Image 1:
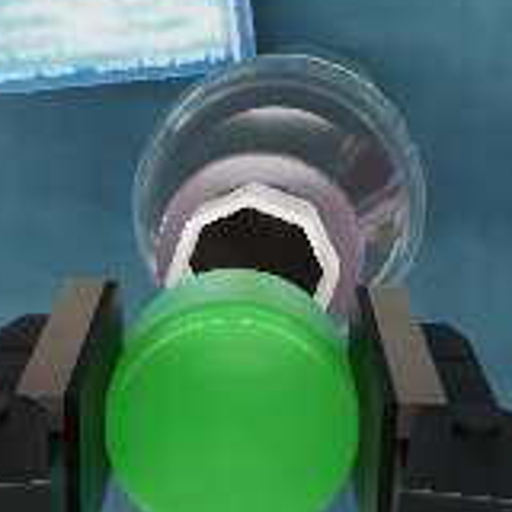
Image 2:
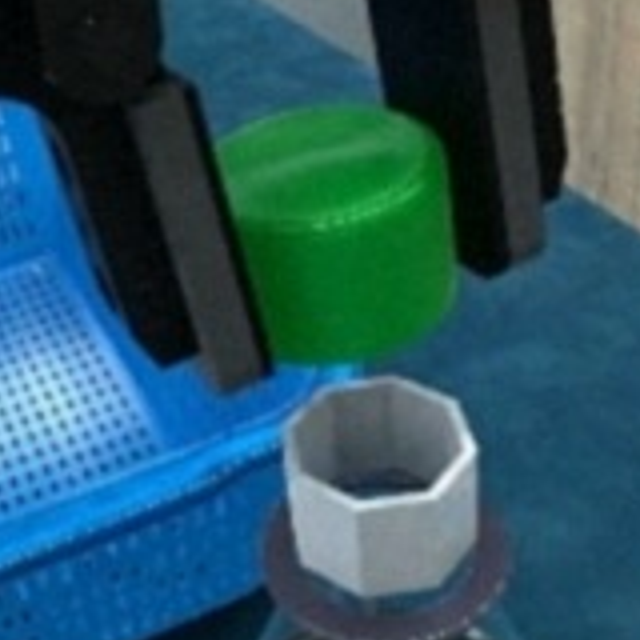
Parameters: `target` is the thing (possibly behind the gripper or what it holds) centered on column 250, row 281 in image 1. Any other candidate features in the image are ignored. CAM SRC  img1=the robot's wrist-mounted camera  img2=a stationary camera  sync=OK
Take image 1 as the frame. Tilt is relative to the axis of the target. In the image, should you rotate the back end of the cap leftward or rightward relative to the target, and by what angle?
Leftward, 4°

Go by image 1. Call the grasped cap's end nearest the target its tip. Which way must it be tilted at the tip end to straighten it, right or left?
right

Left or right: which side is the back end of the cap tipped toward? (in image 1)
Right

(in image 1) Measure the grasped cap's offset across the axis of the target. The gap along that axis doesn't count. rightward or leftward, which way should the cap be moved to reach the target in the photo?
rightward

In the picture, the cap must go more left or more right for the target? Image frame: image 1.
More right

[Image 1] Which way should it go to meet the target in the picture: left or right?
Right

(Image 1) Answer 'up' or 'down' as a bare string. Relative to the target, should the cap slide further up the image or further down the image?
up

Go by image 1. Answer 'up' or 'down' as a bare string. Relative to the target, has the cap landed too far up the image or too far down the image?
down
